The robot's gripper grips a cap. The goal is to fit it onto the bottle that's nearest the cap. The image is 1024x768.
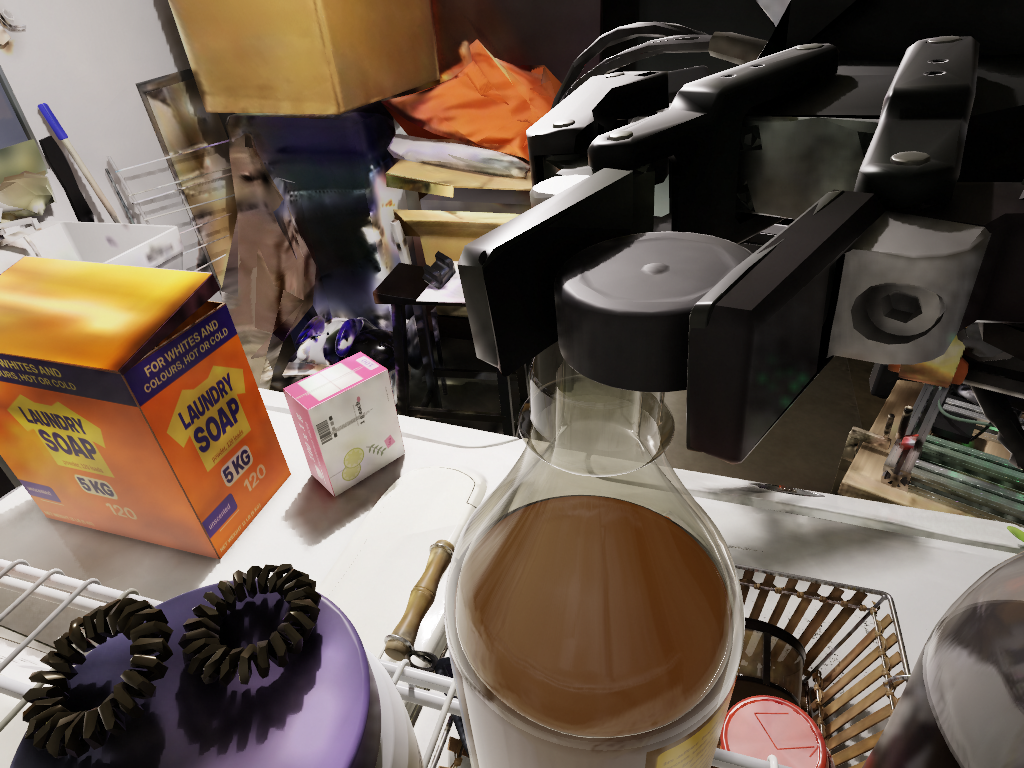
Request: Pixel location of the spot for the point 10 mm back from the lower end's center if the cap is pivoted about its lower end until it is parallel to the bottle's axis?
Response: (660, 276)

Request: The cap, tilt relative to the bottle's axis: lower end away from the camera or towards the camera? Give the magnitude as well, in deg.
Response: 1° away

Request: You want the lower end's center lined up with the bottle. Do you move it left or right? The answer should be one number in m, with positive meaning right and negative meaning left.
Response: -0.0094

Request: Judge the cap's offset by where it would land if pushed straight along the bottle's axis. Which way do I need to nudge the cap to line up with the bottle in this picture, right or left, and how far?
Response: Left, 9.4 mm

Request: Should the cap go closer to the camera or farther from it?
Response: Farther

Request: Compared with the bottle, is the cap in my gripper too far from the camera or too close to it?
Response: It's too close to the camera.

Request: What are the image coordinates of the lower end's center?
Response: (655, 336)

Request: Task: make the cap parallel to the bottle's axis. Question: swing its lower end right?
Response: no

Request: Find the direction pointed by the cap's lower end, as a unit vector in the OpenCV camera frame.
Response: [0.14, 0.82, 0.56]

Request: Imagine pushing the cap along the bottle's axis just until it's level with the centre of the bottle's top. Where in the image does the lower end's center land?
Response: (650, 390)

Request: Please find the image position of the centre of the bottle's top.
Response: (596, 364)
